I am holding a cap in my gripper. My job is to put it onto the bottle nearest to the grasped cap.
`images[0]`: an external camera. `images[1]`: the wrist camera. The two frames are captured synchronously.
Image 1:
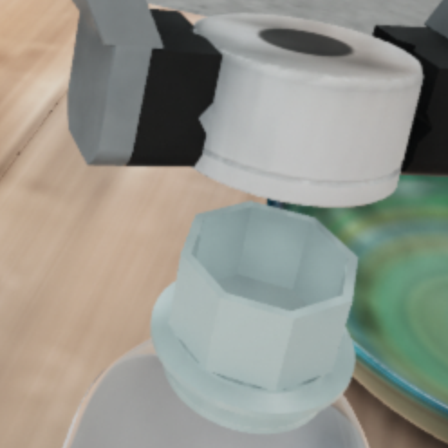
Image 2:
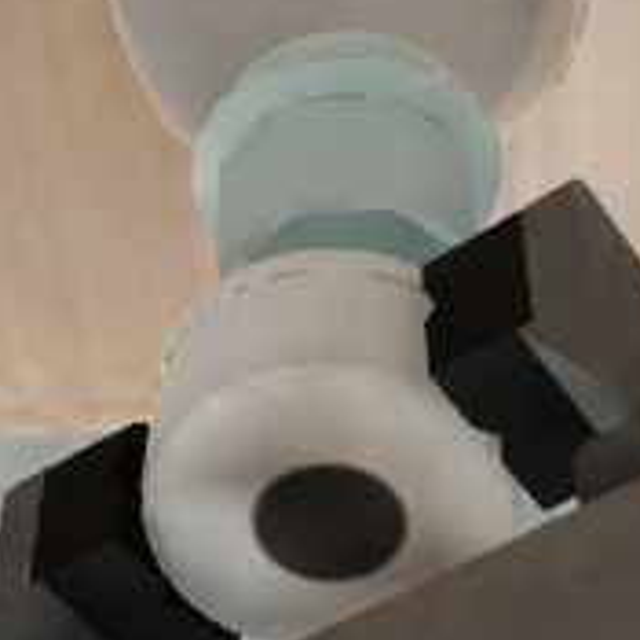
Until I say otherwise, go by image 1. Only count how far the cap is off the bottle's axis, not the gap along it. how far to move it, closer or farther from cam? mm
closer, 2.9 mm
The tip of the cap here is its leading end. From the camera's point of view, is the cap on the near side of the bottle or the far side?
The far side.
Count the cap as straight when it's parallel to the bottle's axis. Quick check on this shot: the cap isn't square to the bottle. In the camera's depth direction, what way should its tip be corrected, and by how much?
Away from the camera, 12°
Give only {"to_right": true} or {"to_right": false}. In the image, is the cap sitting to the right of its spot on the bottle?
{"to_right": false}
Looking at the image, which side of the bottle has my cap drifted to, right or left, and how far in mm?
Left, 1.5 mm
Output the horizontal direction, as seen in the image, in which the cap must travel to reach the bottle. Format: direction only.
right
